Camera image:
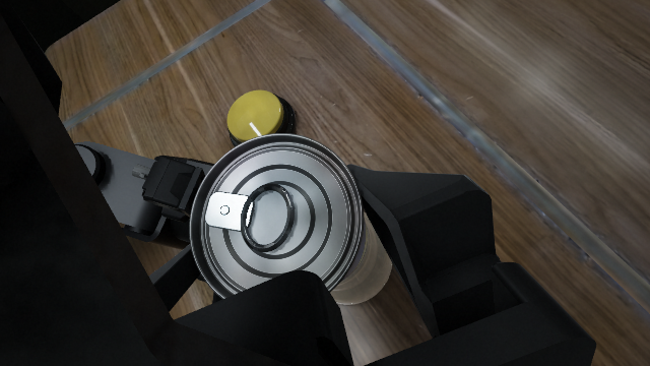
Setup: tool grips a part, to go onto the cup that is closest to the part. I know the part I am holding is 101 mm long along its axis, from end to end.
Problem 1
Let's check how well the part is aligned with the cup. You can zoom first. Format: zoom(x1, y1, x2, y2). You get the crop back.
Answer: zoom(210, 90, 420, 300)
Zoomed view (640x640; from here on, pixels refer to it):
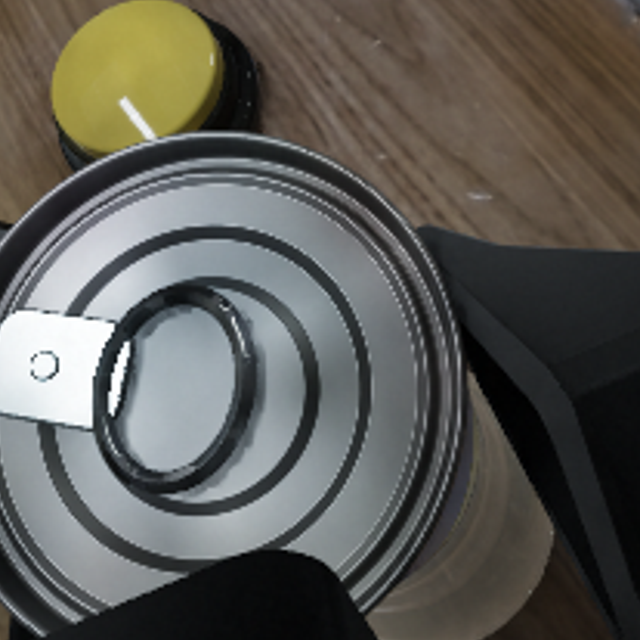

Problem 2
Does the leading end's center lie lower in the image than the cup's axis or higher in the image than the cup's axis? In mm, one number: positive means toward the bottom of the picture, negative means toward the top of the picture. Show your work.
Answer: Leading end at [337, 445], cup at [352, 457]
Gap along the axis ≈ 6.9 mm
Pushed straight on, it lands at [343, 450]
Its miss has a component of 7.3 px toward the top of the picture
Scale that way ≈ 4.32 px/mm
Offset = 7.3 / 4.32 = 1.7 mm
So: -1.7

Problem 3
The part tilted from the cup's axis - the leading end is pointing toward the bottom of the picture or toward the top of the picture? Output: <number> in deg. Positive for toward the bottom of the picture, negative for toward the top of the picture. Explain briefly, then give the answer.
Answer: Leading end at [337, 445]
50 mm back along its center line: [287, 425]
If it were straight, that would be at [275, 396]
The difference has a component of 29.1 px toward the bottom of the picture
At about 5.69 px/mm, that's 29.1 / 5.69 = 5.1 mm
Its rear end leans asin(5.1 / 50) = 6° that way, so its leading end points toward the top of the picture
So: -6

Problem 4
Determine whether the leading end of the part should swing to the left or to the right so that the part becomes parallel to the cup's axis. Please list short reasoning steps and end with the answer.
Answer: Leading end at [337, 445]
50 mm back along its center line: [287, 425]
If it were straight, that would be at [275, 396]
The difference has a component of 12.5 px to the right
At about 5.53 px/mm, that's 12.5 / 5.53 = 2.3 mm
Its rear end leans asin(2.3 / 50) = 3° that way, so its leading end points to the left
So: right

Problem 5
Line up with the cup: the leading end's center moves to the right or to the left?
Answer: right

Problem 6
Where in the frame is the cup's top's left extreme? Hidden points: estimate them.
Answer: [231, 461]

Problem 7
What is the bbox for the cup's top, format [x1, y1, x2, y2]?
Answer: [232, 335, 479, 590]

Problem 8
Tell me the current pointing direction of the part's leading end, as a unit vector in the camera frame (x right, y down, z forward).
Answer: [0.16, 0.24, 0.96]

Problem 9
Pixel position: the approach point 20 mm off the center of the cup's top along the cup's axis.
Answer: [333, 442]
